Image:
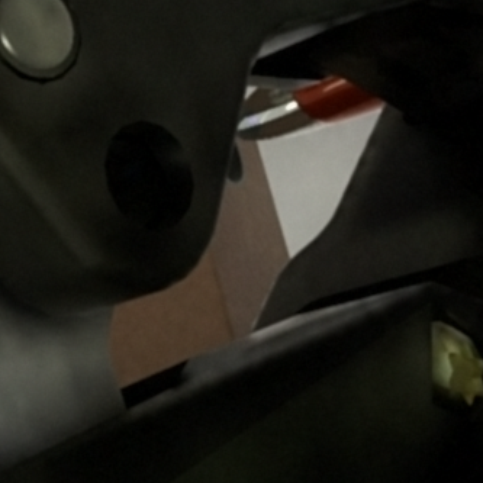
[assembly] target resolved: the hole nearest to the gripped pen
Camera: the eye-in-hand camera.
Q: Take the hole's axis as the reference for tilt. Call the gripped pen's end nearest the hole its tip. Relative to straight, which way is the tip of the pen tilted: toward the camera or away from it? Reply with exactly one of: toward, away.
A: away
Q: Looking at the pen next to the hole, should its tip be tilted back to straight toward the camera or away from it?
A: Its tip should be tilted back toward the camera.
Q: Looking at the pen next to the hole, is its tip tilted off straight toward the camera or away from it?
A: Its tip is tilted off away from the camera.
